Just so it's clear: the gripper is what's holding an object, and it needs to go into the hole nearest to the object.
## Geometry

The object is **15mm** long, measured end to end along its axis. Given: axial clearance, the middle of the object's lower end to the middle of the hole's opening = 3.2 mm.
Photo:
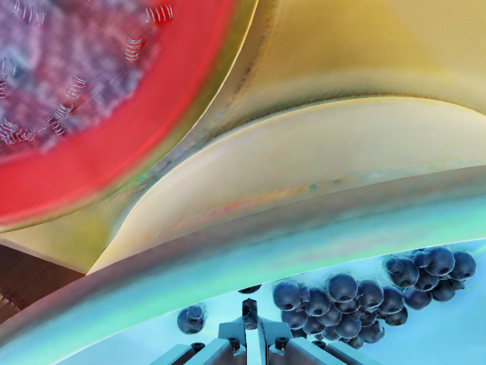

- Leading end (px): (249, 299)
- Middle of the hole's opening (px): (248, 289)
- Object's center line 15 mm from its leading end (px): (250, 325)
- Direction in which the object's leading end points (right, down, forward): [-0.02, -0.73, 0.68]
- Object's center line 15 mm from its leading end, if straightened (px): (253, 325)
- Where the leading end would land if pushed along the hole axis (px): (248, 293)
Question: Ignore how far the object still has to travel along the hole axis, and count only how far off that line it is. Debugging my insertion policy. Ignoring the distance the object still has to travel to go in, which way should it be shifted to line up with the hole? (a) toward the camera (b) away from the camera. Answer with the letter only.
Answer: a
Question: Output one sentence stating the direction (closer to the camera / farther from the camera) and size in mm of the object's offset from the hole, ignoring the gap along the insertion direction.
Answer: The object is 5 mm farther from the camera.
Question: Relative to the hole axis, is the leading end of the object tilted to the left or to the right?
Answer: Right
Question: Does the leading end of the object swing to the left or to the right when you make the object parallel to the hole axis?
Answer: Left
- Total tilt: 5°
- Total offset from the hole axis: 5 mm
